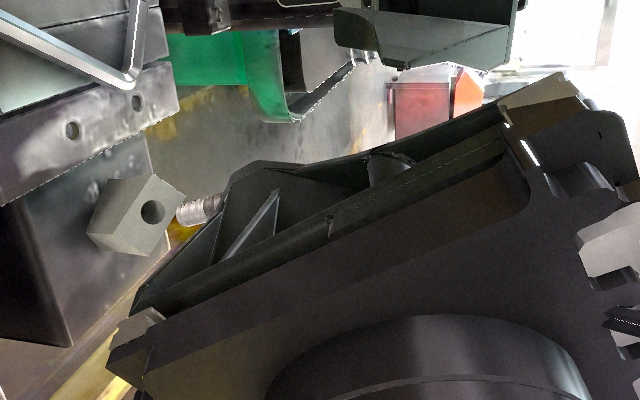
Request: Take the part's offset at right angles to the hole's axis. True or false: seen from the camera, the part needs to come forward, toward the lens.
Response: True

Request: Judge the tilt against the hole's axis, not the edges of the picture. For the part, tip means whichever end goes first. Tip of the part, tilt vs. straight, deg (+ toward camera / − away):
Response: 15°

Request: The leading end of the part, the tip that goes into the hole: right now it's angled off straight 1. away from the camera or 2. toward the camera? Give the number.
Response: 2

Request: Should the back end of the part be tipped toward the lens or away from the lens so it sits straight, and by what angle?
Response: Toward the lens, 15°

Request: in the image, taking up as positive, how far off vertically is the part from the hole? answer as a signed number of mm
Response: -2 mm

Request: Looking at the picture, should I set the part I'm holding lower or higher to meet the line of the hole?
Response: higher

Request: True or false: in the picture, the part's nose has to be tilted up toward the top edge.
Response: True
